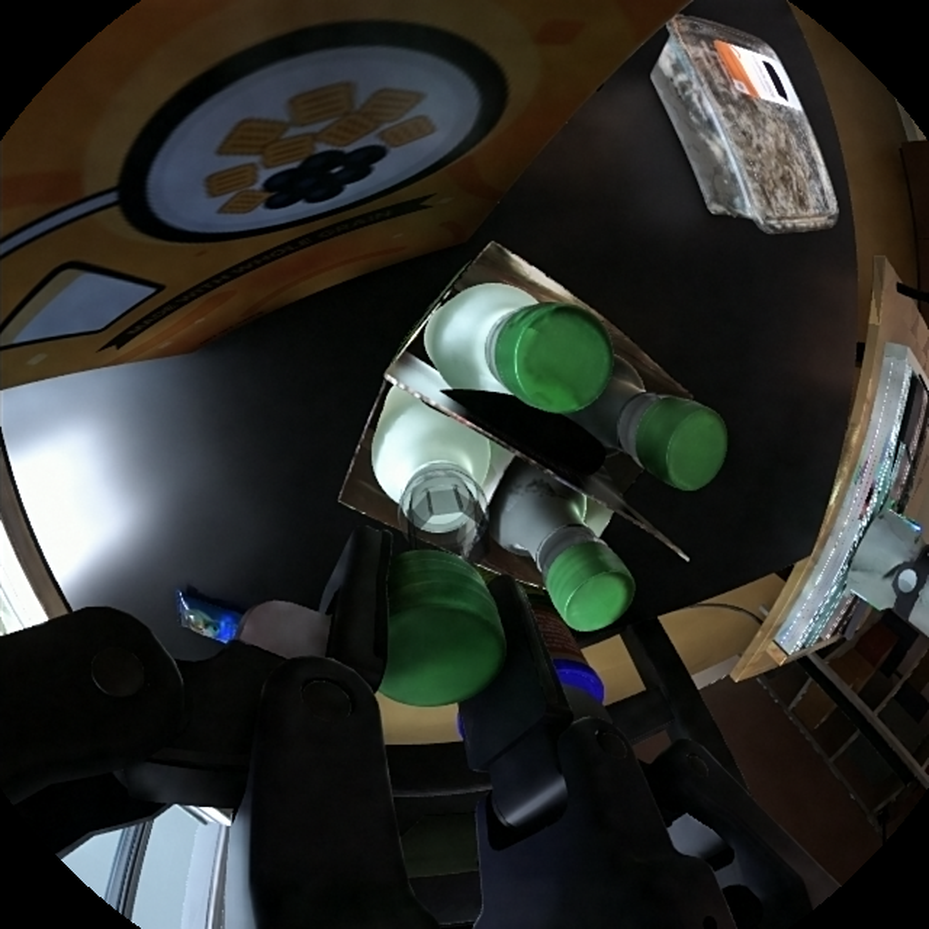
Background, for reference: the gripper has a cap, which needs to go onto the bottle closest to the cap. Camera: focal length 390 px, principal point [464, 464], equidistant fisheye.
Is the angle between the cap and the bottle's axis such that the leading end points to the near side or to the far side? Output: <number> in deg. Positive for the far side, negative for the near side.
4

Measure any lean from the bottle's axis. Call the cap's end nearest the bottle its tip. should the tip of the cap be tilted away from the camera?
no

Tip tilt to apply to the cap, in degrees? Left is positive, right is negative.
-3°

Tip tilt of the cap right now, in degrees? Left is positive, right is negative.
+3°

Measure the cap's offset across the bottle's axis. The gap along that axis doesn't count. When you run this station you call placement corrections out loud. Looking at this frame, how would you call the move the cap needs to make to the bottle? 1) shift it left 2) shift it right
2

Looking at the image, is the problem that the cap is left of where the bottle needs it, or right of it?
It's left of it.
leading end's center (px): [423, 602]
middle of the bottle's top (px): [450, 544]
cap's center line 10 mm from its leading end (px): [429, 634]
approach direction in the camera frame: [-0.15, -0.34, 0.93]
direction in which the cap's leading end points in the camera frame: [-0.19, -0.27, 0.94]
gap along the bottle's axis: 21 mm
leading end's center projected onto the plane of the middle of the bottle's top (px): [418, 547]
